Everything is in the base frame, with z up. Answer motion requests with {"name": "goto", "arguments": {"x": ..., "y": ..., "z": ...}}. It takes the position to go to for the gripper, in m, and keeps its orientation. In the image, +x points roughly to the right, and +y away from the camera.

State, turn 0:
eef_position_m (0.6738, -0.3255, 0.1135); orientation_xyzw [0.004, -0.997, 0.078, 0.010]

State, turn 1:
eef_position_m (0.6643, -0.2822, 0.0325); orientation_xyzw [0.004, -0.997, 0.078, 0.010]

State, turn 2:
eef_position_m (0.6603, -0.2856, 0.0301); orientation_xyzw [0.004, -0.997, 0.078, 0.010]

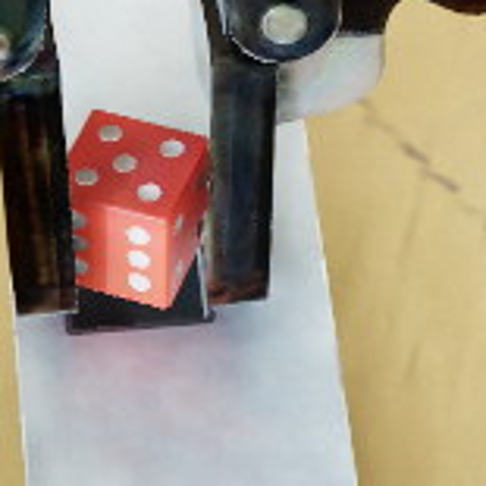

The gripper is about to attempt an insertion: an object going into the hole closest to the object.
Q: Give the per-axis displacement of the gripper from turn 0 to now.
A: (-0.0135, 0.0399, -0.0834)

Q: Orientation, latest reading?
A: [0.004, -0.997, 0.078, 0.010]

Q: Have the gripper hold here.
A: {"name": "goto", "arguments": {"x": 0.6603, "y": -0.2856, "z": 0.0301}}
